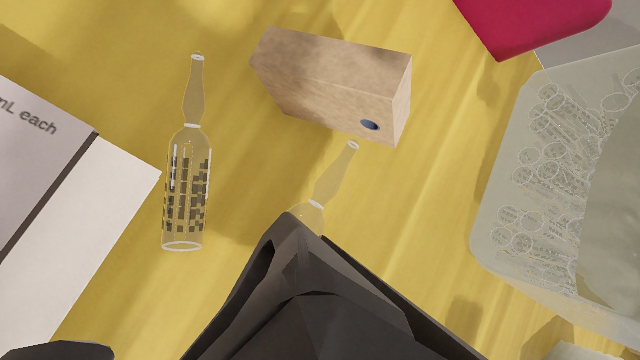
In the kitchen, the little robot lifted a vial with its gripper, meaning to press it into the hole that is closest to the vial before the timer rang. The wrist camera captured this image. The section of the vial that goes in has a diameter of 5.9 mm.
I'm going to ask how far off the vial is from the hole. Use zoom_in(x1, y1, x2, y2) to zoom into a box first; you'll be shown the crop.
zoom_in(280, 90, 430, 240)
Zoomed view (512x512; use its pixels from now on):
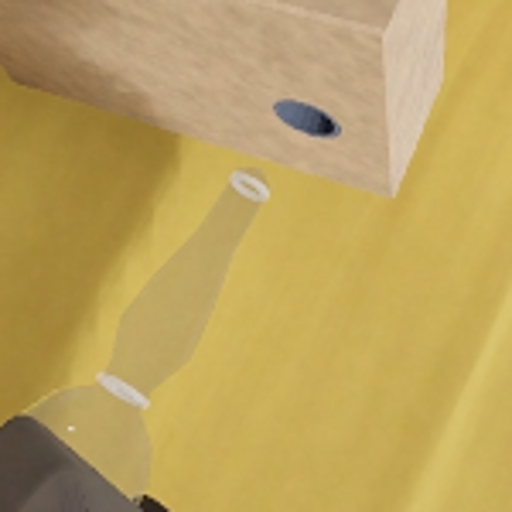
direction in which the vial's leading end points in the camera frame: [0.52, -0.83, 0.22]
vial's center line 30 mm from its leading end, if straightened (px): (161, 393)
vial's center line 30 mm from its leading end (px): (131, 375)
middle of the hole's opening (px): (307, 119)

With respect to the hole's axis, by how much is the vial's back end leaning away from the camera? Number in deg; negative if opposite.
-2
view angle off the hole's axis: 67 degrees

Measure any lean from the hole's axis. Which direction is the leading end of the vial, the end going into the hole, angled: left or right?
right
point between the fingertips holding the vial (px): (52, 498)
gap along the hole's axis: 8 mm
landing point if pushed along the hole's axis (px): (287, 108)
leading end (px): (261, 166)
